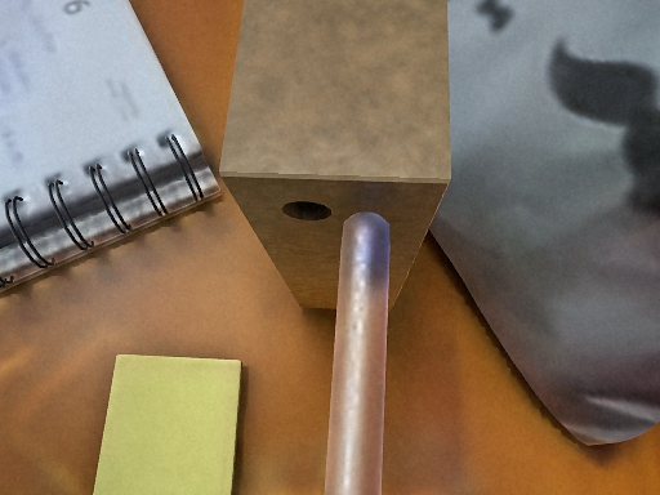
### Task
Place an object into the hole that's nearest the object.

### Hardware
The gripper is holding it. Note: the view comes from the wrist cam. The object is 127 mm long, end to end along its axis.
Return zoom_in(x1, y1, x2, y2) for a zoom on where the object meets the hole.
zoom_in(240, 130, 540, 430)
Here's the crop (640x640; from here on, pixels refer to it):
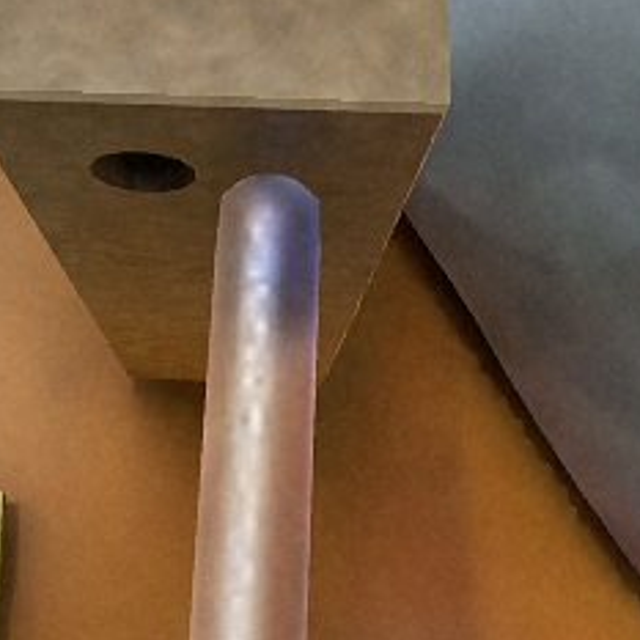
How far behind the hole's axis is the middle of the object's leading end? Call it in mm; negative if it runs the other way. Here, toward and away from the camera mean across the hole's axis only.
-2.9
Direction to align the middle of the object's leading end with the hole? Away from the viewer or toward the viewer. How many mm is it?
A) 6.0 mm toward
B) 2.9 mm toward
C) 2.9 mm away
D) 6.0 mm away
C
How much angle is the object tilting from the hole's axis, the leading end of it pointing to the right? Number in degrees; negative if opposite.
+1
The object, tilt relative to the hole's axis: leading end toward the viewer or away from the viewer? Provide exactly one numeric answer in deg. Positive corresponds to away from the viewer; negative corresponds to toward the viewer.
-1
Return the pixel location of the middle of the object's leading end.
[271, 185]
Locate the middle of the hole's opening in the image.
[142, 173]
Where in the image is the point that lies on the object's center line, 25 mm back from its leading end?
[251, 551]
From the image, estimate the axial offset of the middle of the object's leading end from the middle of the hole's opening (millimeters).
1.5 mm
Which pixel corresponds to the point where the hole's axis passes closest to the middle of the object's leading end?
[141, 192]
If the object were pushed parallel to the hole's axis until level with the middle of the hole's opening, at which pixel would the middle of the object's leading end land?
[271, 165]
